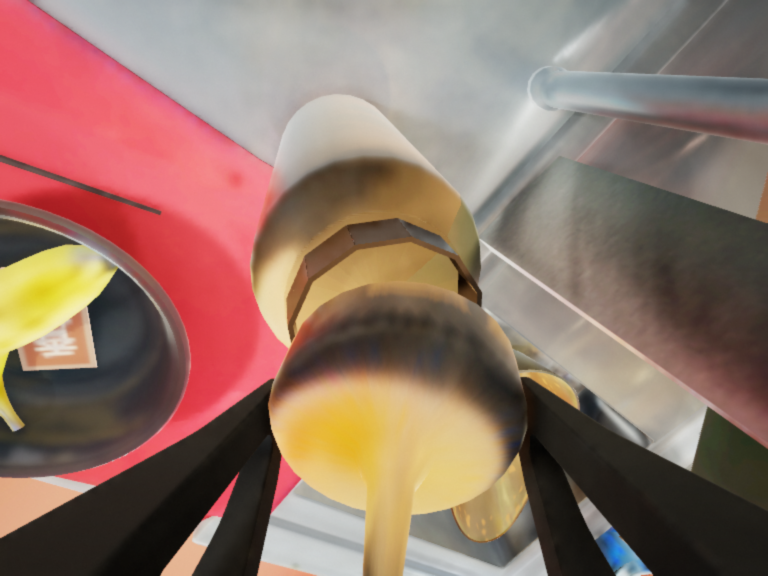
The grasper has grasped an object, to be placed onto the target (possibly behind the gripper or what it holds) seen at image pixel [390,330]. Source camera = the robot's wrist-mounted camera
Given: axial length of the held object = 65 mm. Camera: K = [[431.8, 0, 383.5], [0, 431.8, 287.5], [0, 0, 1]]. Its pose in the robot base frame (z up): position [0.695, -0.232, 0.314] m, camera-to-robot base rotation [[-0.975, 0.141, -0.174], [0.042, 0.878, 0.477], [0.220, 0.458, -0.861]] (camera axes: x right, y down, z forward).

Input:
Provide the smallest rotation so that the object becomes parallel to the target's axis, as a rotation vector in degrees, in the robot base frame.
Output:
[0, -15, 0]
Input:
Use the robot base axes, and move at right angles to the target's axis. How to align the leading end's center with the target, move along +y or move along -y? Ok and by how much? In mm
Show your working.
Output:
Move right ≈ 2.7 mm, along [-0.96, -0.28, 0.00]
Move farther from the camera ≈ -9.9 mm, along [-0.28, 0.96, 0.00]
y: 2.7 × -0.28 + -9.9 × 0.96 = -10.3 mm
Final answer: -y, 10.3 mm
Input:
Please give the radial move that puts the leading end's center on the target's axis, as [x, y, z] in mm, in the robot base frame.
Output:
[0.2, -10.3, 0.0]
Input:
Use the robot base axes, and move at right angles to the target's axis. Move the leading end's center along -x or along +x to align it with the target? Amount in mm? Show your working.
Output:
Move right ≈ 2.7 mm, along [-0.96, -0.28, 0.00]
Move farther from the camera ≈ -9.9 mm, along [-0.28, 0.96, 0.00]
x: 2.7 × -0.96 + -9.9 × -0.28 = 0.2 mm
Final answer: +x, 0.2 mm
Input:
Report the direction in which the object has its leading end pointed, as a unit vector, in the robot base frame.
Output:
[-0.25, 0.01, -0.97]
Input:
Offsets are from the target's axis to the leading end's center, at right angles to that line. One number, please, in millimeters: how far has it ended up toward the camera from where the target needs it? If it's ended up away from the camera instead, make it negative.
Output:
-9.9 mm
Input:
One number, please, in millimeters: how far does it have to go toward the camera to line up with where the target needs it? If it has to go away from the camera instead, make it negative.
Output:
+9.9 mm
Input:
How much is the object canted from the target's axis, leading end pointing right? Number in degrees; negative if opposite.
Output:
+14
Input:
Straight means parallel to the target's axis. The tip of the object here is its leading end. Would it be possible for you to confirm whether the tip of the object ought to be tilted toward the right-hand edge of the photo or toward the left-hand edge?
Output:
It ought to be tilted toward the left-hand edge.
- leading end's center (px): (401, 382)
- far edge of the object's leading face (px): (431, 459)
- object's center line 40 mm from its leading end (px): (400, 524)
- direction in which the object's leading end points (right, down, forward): [0.04, -0.47, 0.88]
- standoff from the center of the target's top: 10.1 mm
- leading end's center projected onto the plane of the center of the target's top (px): (392, 359)
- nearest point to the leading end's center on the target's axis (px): (399, 351)
